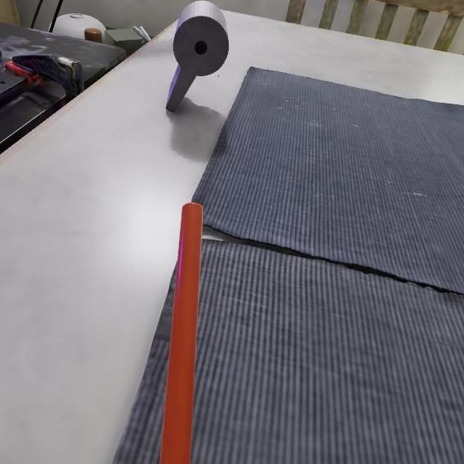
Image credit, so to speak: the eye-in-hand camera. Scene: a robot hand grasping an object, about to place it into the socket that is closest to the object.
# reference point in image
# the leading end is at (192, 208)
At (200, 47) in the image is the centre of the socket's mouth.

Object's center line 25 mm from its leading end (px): (188, 265)
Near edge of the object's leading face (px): (192, 202)
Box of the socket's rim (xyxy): [194, 40, 207, 54]
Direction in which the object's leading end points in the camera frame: [0.05, -0.86, 0.50]
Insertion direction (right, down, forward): [0.03, -0.69, 0.73]
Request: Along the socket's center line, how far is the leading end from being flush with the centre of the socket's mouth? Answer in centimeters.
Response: Hard to tell from this far: roughly 21.50 to 25.10 cm. A closer look would settle it.
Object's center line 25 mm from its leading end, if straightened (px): (190, 254)
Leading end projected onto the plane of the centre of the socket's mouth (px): (201, 39)
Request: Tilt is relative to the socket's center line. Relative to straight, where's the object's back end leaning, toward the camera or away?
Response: It's leaning away from the camera.
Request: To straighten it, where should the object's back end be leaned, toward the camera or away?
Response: It should be leaned toward the camera.
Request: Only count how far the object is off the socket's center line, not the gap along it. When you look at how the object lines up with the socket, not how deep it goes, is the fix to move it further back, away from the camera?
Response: Yes
